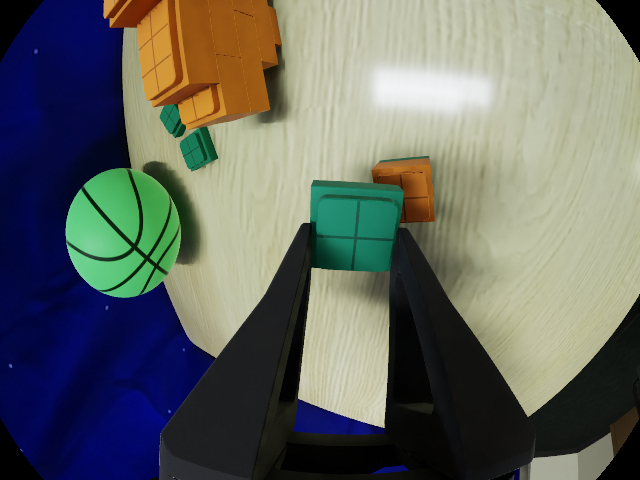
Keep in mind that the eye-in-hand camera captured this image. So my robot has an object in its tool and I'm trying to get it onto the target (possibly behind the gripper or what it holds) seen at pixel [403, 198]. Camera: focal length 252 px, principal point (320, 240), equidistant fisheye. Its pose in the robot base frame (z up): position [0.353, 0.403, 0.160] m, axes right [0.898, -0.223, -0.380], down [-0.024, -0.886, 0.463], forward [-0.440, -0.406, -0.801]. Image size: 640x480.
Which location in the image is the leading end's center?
(353, 222)

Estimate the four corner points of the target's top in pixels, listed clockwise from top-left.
(374, 175), (426, 171), (430, 221), (381, 223)

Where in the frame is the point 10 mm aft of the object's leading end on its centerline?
(354, 232)

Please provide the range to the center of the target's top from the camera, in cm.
13.3 cm

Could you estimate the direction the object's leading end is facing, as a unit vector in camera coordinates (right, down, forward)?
[0.06, -0.44, 0.90]

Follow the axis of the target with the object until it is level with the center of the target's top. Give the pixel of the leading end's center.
(373, 191)

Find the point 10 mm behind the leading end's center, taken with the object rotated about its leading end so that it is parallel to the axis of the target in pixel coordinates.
(345, 233)

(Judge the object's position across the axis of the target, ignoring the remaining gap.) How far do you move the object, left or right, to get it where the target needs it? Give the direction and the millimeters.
15.8 mm right

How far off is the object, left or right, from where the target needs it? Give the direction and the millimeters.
15.8 mm left

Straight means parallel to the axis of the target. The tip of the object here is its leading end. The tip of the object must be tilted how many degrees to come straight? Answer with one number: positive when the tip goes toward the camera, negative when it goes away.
+10°

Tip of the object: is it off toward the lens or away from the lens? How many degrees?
Away from the lens, 10°

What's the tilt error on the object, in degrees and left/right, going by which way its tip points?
17° left

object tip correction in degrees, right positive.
17

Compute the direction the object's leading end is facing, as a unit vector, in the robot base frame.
[-0.33, 0.01, -0.94]

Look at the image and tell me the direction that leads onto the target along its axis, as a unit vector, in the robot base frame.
[0.00, 0.00, -1.00]

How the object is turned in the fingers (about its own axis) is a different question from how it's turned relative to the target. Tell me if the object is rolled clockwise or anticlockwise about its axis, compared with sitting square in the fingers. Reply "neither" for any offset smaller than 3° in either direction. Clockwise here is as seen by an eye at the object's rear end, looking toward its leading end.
neither

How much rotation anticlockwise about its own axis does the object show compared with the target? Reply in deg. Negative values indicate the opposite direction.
-15

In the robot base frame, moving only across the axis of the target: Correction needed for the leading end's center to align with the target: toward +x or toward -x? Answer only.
+x

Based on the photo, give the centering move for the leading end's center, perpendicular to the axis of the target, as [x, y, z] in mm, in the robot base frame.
[15.2, -5.3, 0.0]

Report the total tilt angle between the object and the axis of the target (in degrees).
19°
